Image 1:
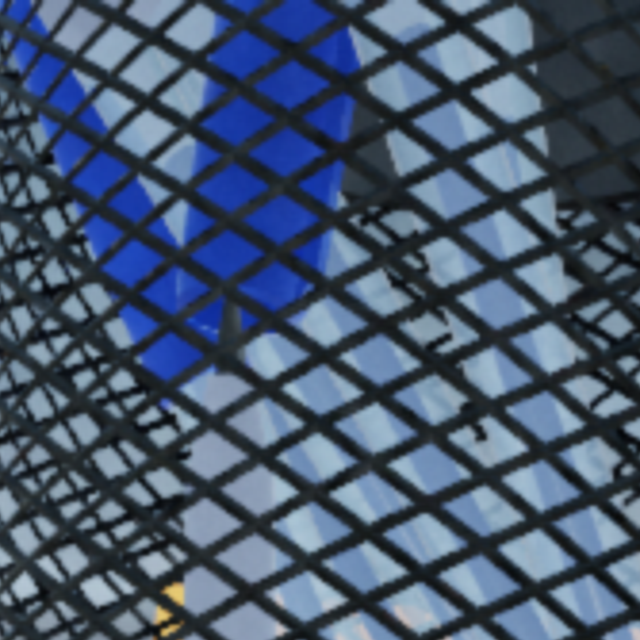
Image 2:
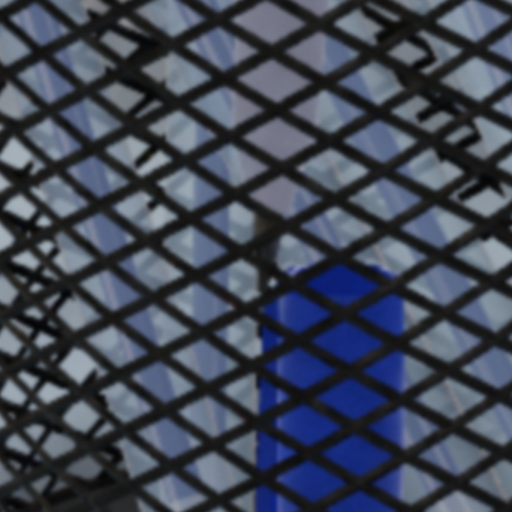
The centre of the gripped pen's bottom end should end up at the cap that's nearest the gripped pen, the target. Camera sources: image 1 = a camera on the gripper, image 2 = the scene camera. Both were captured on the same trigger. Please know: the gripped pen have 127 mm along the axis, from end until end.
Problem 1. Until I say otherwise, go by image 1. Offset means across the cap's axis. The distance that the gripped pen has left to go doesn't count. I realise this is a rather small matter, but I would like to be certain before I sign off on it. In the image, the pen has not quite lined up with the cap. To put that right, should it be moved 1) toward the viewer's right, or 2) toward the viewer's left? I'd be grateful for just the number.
1

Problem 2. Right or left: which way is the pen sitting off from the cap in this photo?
left

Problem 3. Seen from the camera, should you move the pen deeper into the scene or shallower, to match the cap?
Deeper

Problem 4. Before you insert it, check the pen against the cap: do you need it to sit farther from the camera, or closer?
Farther

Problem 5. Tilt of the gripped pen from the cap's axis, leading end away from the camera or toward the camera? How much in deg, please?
toward, 14°

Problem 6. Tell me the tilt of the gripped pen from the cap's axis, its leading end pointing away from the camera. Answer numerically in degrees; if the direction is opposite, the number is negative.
-14
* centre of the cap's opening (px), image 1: (236, 314)
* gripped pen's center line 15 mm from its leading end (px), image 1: (230, 510)
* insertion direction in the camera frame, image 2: [0.03, 0.95, 0.32]
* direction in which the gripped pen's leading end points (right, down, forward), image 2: [-0.06, 1.00, 0.05]
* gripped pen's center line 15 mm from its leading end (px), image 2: (277, 90)

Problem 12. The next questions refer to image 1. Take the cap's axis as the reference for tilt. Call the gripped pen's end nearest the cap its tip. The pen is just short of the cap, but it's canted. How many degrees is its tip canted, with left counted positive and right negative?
+8°
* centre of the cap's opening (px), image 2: (342, 279)
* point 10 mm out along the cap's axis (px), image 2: (342, 154)
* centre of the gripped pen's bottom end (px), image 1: (231, 284)
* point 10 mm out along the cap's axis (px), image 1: (218, 448)
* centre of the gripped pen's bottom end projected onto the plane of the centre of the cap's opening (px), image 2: (263, 313)
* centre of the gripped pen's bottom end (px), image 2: (263, 291)
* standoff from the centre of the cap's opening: 2 mm
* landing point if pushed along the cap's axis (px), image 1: (234, 259)
